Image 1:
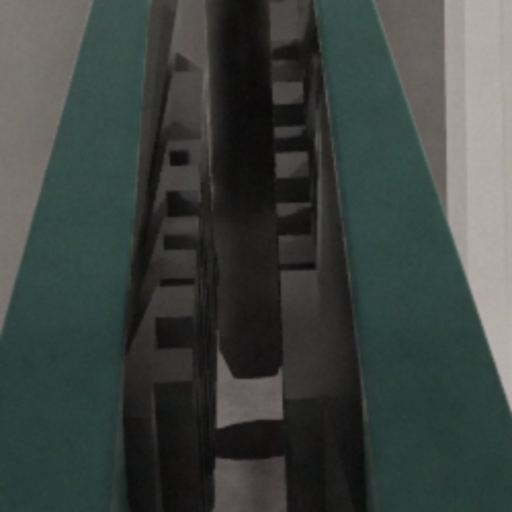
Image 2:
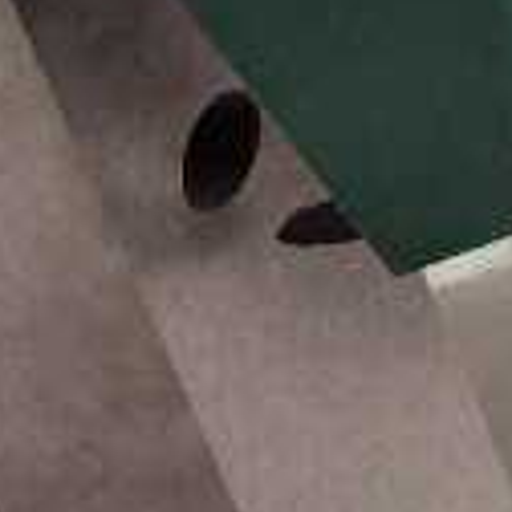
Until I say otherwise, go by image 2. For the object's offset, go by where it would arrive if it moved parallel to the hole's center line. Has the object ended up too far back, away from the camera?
Yes
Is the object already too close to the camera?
No
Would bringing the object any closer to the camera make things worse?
No
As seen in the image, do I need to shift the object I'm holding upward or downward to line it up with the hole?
upward
